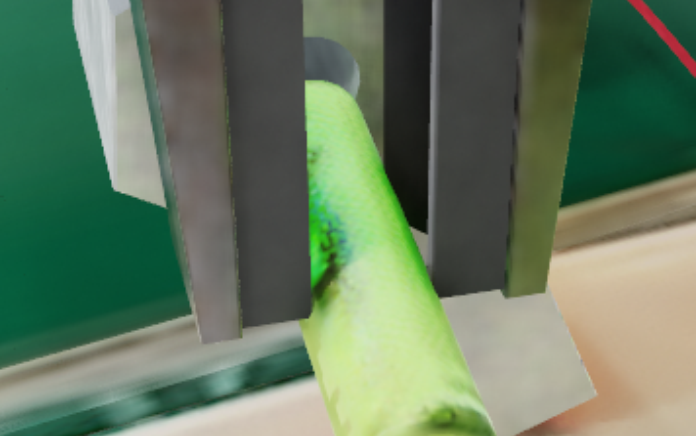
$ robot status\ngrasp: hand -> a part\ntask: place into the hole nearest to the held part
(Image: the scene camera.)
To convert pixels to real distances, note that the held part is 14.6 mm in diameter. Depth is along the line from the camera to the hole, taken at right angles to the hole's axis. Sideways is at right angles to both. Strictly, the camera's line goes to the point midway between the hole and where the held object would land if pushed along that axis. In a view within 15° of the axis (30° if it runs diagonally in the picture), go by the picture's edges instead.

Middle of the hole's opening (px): [298, 89]
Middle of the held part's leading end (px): [299, 124]
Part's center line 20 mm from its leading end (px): [341, 237]
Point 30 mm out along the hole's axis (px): [368, 253]
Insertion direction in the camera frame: [-0.15, -0.64, 0.75]
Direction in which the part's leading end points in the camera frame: [-0.14, -0.68, 0.72]
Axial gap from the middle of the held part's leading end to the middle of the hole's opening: 1.6 mm
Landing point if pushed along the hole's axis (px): [296, 116]
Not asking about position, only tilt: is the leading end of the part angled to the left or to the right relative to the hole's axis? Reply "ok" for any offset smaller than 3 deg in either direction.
ok
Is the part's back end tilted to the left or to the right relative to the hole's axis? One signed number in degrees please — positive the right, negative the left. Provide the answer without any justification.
-2
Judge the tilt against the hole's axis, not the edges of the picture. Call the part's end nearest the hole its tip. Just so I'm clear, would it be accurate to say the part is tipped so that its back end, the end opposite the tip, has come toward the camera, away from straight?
No
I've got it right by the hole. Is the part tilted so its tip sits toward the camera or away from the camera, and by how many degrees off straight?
Tip toward the camera, 2°
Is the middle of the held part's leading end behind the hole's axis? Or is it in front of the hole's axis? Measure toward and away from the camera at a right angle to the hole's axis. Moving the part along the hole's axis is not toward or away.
Behind
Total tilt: 3 deg
